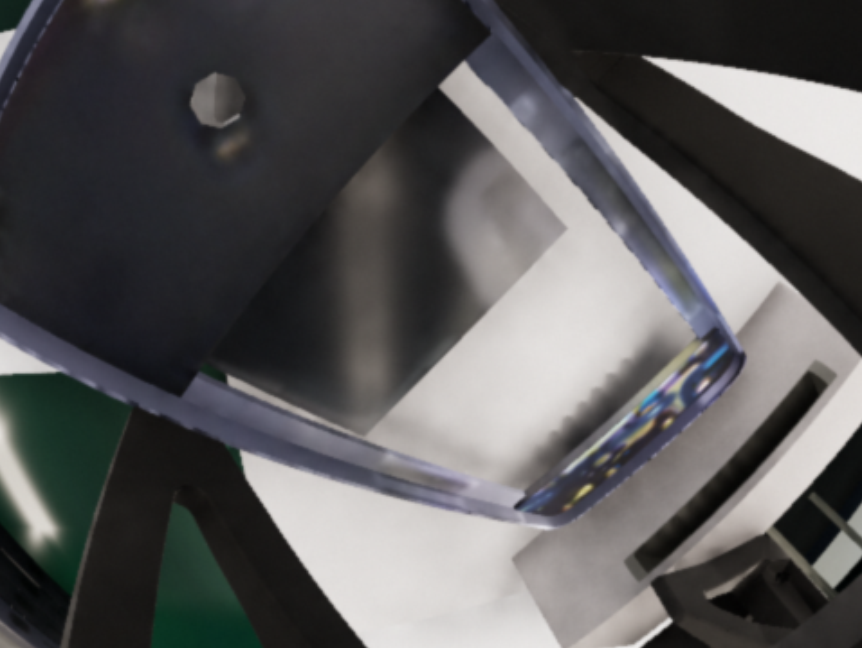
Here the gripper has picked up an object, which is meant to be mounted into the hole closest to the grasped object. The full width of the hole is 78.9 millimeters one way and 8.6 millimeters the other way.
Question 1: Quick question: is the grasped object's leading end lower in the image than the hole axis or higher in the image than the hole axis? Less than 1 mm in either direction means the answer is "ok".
higher
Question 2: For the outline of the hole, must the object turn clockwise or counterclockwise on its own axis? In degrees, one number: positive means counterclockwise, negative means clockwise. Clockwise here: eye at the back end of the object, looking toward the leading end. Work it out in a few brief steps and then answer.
Across its leading end, its midline runs from (566, 516) to (734, 367)
Matched to the hole, that would run from (570, 522) to (728, 361)
So it's rolled about 5° clockwise
So: 5
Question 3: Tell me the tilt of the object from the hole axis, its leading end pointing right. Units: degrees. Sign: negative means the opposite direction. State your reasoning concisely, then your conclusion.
Leading end at (650, 446)
50 mm back along its center line: (567, 399)
If it were straight, that would be at (556, 388)
The difference has a component of 10.3 px right
At about 3.95 px/mm, that's 10.3 / 3.95 = 2.6 mm
Its back end leans asin(2.6 / 50) = 3° that way, so its leading end points left
So: -3
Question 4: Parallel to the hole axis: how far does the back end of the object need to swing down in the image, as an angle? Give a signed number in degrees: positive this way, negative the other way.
-4
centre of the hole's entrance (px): (732, 475)
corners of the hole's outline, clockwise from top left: (808, 369), (829, 384), (647, 574), (632, 554)
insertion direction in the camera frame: [0.64, 0.50, 0.58]
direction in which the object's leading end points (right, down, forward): [0.60, 0.47, 0.65]
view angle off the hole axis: 20°
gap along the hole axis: 15.0 mm
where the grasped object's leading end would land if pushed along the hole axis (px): (669, 458)
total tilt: 5°
